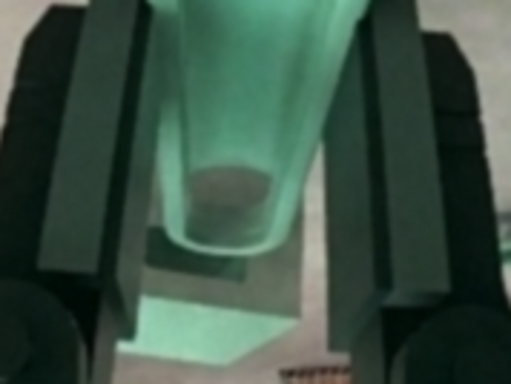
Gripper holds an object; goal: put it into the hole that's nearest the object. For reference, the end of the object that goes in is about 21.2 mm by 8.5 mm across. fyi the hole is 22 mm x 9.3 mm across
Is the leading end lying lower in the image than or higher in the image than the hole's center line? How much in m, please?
0.0031 m lower
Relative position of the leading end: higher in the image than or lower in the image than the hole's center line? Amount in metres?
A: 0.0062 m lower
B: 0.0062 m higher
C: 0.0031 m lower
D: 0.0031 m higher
C
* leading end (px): (224, 234)
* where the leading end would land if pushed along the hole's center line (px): (194, 267)
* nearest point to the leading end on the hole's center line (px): (227, 219)
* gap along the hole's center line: 0.0203 m
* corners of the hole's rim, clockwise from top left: (148, 224), (247, 242), (245, 283), (143, 266)
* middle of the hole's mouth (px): (197, 254)
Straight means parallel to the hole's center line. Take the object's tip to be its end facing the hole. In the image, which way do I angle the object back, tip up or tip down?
Tip up
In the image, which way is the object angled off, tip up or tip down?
Tip down
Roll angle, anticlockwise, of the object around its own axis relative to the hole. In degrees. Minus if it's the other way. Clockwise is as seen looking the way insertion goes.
1
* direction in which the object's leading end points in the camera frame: [-0.07, 0.42, 0.91]
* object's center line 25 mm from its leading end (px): (232, 171)
